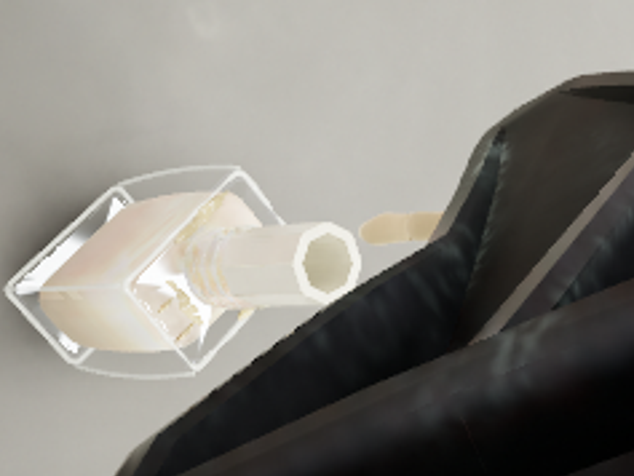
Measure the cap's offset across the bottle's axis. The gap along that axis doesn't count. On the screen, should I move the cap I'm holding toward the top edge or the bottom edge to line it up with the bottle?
bottom
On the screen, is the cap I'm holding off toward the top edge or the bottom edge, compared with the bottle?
top
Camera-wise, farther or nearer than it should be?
Nearer
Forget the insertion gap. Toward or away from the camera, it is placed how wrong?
Too much toward the camera
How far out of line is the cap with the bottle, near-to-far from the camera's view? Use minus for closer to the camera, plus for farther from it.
-7.9 mm
